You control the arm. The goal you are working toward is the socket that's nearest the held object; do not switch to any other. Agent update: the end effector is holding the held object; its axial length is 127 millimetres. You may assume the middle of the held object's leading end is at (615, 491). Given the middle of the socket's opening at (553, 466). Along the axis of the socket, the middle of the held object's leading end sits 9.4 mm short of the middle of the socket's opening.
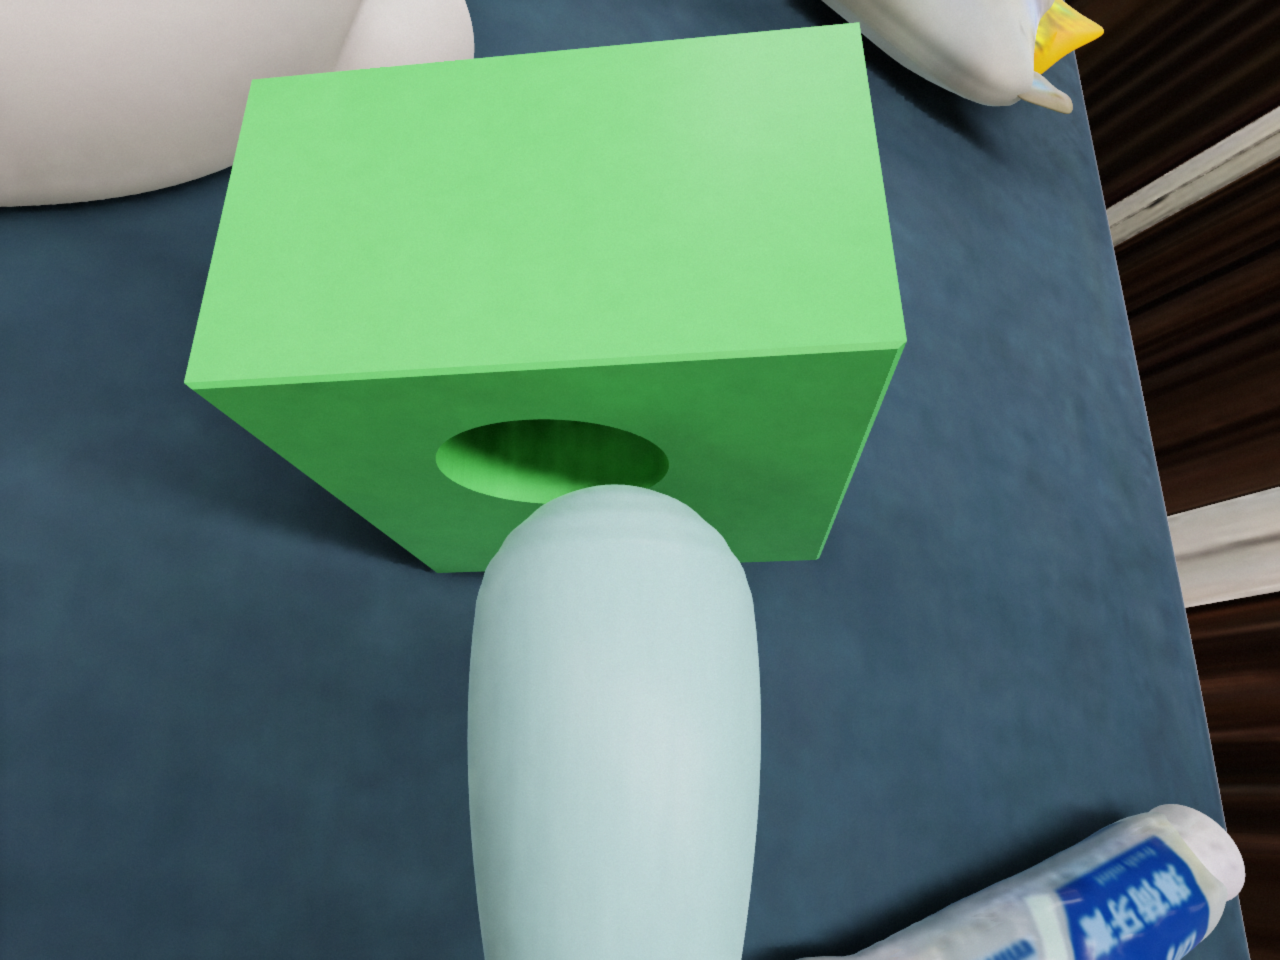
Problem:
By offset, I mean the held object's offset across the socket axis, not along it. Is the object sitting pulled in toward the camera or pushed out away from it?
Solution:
Pulled in toward the camera, 16 mm.
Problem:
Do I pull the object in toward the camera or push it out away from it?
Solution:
Push it out away from the camera, 16 mm.
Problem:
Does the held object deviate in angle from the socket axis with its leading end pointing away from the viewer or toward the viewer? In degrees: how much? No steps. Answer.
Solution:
1 deg away
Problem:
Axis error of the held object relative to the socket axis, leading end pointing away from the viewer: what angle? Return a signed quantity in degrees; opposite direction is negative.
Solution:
1
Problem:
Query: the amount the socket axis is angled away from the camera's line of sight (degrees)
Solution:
68
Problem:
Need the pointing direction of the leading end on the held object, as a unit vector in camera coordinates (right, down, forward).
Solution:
[-0.01, -0.93, 0.37]
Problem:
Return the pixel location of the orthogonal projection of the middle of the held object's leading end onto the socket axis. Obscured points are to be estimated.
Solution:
(551, 528)
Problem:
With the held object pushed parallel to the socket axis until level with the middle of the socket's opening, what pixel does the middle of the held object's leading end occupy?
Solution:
(615, 421)
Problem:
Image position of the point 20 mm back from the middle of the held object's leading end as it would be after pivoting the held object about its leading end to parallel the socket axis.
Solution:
(615, 656)
